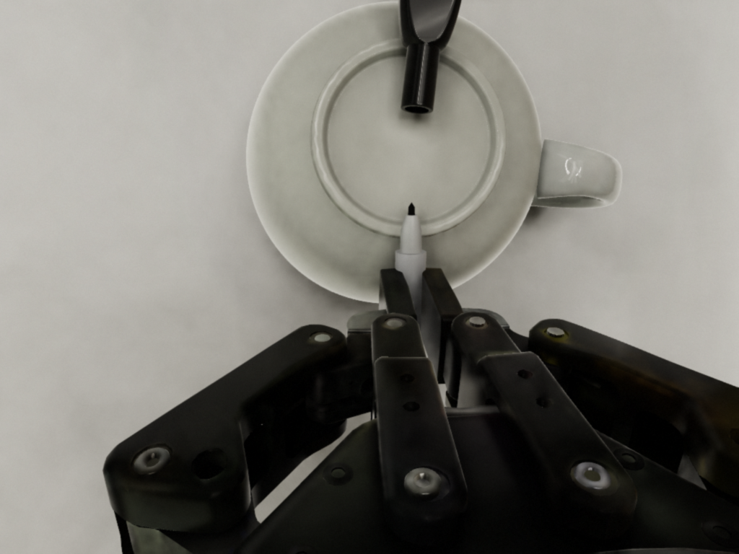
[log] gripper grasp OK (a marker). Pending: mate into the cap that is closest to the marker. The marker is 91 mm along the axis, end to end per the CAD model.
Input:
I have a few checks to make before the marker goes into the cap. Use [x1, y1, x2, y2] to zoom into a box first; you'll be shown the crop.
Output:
[270, 80, 520, 330]
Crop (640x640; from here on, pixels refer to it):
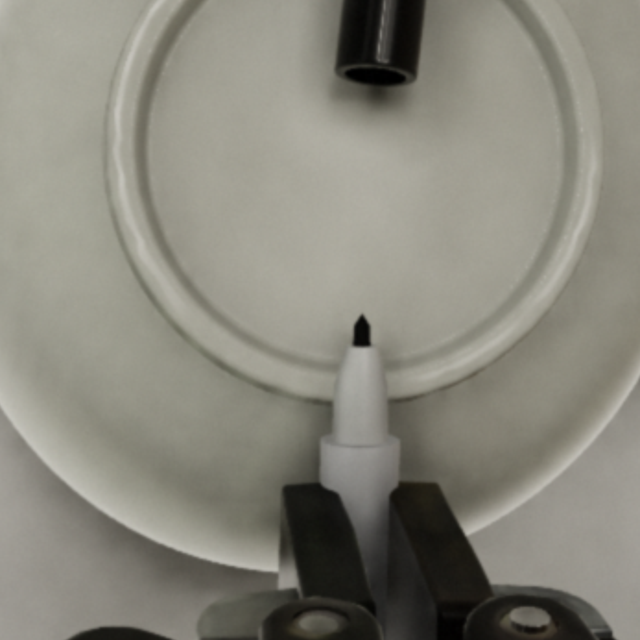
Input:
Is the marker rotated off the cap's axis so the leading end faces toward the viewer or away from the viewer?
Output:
Toward
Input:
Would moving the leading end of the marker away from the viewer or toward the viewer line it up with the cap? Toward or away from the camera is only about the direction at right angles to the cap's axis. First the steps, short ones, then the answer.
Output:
Leading end at x=362, y=313, cap at x=375, y=75
Gap along the axis ≈ 28.1 mm
Pushed straight in, it lands at x=388, y=83
Its miss has a component of 6.5 px away from the viewer
Scale that way ≈ 2.22 px/mm
Offset = 6.5 / 2.22 = 2.9 mm
Answer: Toward
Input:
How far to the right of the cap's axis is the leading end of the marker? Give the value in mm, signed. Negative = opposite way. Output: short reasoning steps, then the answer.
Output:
Leading end at x=362, y=313, cap at x=375, y=75
Gap along the axis ≈ 28.1 mm
Pushed straight in, it lands at x=388, y=83
Its miss has a component of 14.2 px to the right
Scale that way ≈ 8.22 px/mm
Offset = 14.2 / 8.22 = 1.7 mm
Answer: +1.7
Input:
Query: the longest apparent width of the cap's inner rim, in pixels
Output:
62 px
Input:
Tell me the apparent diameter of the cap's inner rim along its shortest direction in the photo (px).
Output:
17 px
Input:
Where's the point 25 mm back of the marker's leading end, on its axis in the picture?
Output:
x=358, y=508
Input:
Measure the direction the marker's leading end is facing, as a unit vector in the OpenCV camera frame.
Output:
[0.00, -0.97, -0.26]
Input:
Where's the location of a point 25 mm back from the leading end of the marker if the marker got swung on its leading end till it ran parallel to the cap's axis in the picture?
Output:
x=339, y=513
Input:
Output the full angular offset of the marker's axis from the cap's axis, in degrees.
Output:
13 degrees
